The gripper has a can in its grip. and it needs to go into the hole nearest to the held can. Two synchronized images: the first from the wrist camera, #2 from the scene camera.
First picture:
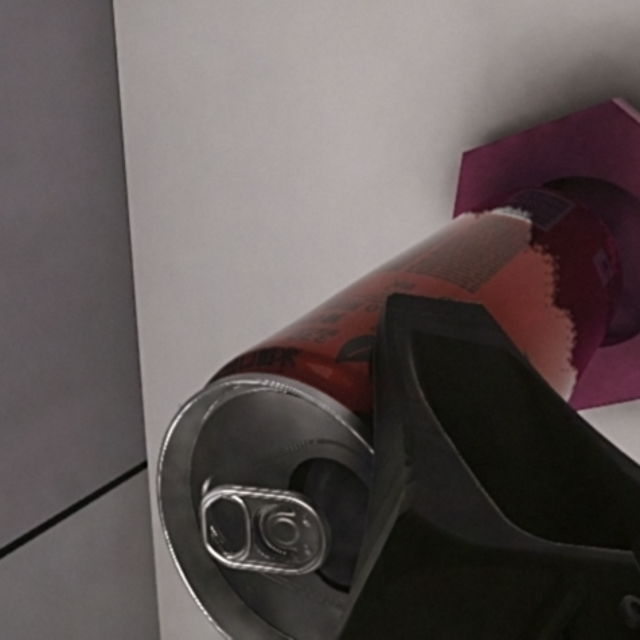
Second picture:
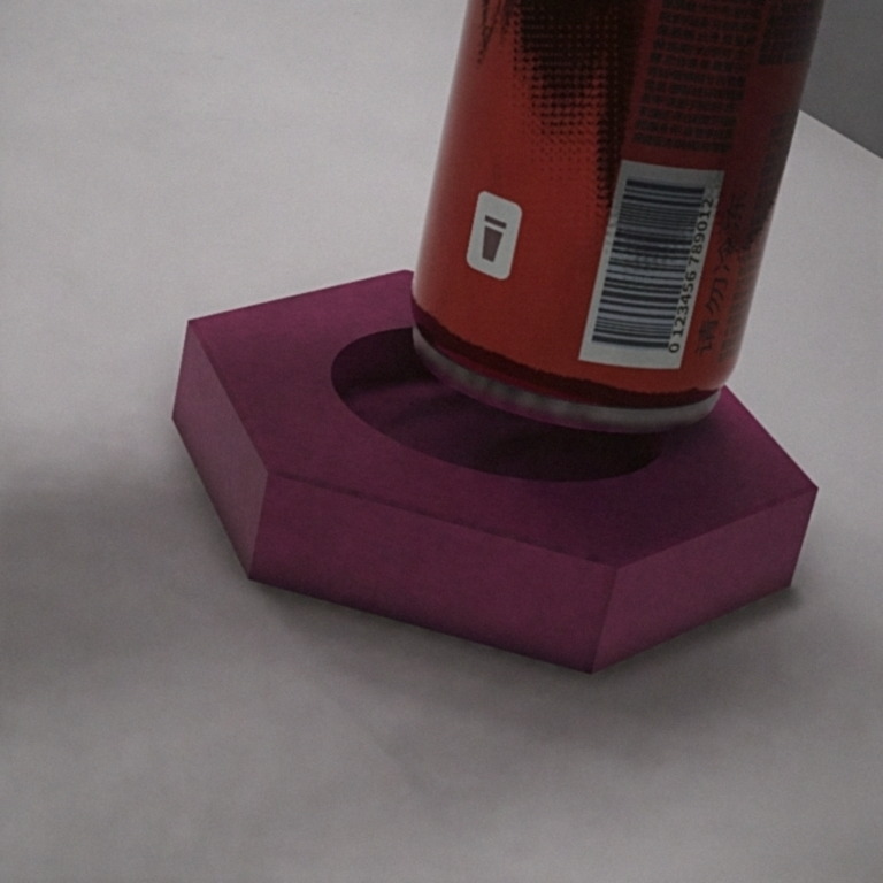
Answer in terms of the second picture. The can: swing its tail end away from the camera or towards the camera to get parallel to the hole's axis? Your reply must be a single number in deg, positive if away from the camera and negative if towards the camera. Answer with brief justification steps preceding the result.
If it were straight, the can would be seen about 67° from end-on
It's seen about 71° from end-on
Its tail end leans 71 - 67 = 4° away from the camera, so its leading end points towards the camera
Answer: -4
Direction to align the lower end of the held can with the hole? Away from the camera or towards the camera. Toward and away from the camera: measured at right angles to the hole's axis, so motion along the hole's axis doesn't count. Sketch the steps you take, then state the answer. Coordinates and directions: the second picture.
The second picture: leading end at (563, 374), hole at (499, 399)
The first picture: leading end at (543, 262), hole at (581, 262)
Let g be the gap along the axis, d the offset away from the second picture's camera, and s the offset to the right in the second picture
s ≈ 9.6 mm
In the second picture it looks 6.6 mm out along the axis: 0.92 g + 0.4 d = 6.6
In the first picture it looks 8.9 mm out along the axis: 0.32 g + 0.94 d + 0.08 s = 8.9
Solving: g = 4.0 mm, d = 7.3 mm
Answer: Towards
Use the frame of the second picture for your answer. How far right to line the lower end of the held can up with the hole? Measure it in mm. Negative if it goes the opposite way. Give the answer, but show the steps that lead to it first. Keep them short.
Leading end at (563, 374), hole at (499, 399)
Gap along the axis ≈ 4.1 mm
Pushed straight in, it lands at (558, 396)
Its miss has a component of 56.2 px right
Scale that way ≈ 5.82 px/mm
Offset = 56.2 / 5.82 = 9.7 mm
Answer: -9.7
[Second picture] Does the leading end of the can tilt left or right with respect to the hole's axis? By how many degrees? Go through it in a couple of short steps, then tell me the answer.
Leading end at (563, 374)
50 mm back along its center line: (624, 94)
If it were straight, that would be at (628, 101)
The difference has a component of 5.3 px left
At about 6.08 px/mm, that's 5.3 / 6.08 = 0.9 mm
Its tail end leans asin(0.9 / 50) = 1° that way, so its leading end points right
Answer: 1° right
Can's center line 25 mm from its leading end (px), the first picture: (520, 287)
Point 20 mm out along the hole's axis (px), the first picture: (567, 277)
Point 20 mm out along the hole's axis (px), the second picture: (523, 293)
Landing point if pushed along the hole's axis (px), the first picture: (546, 260)
